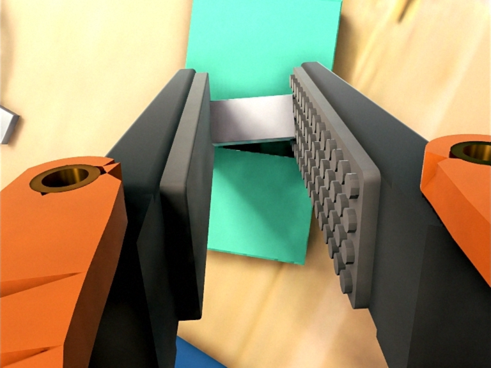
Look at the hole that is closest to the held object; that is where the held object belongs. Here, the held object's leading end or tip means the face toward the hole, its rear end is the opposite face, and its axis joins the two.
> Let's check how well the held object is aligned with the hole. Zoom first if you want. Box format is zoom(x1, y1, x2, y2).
zoom(140, 20, 330, 210)
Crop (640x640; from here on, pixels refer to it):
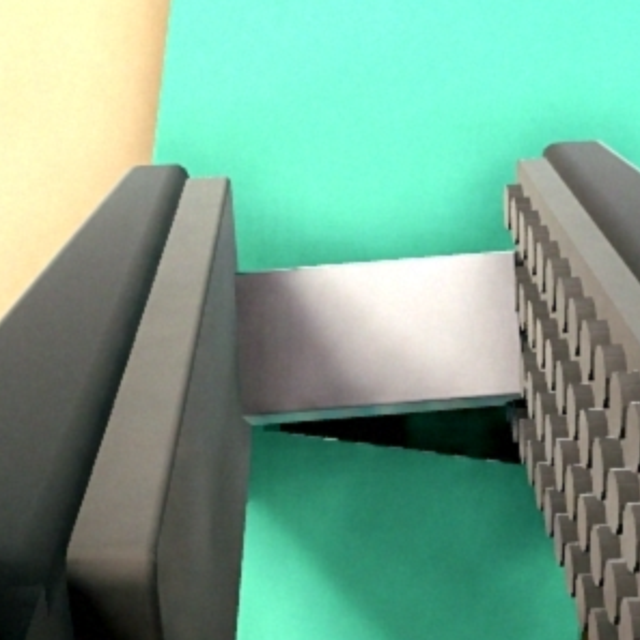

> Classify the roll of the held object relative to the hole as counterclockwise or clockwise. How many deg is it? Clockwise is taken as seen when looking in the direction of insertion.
Counterclockwise, 12°

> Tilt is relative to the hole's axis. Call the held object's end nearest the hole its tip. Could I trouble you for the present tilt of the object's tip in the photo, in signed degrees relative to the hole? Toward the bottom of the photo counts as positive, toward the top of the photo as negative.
+2°

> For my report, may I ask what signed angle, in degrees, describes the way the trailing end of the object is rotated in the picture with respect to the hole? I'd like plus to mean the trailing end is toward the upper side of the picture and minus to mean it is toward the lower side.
+2°

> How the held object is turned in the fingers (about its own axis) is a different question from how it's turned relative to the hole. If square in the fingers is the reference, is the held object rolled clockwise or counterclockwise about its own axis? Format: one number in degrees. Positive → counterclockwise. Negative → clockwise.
1

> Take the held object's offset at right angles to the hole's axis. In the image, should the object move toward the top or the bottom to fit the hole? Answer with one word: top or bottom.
bottom

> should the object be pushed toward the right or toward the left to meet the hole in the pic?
toward the right

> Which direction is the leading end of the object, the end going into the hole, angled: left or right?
left

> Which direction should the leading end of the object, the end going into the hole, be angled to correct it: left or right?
right

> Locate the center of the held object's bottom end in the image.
(372, 350)

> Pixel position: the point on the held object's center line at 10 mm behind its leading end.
(376, 336)

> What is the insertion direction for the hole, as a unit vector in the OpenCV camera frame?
[0.14, -0.07, 0.99]

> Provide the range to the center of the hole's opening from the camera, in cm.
12.1 cm

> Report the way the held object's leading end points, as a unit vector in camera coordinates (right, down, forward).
[-0.02, -0.04, 1.00]

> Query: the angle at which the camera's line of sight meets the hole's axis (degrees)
7°

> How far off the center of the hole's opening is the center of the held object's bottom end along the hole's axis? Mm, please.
Can't tell exactly from nearly end-on: about 0 to 10 mm. A side view would help.

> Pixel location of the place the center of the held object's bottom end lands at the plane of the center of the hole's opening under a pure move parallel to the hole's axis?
(378, 353)

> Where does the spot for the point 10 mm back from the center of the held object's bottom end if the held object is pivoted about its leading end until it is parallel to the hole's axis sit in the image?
(354, 341)
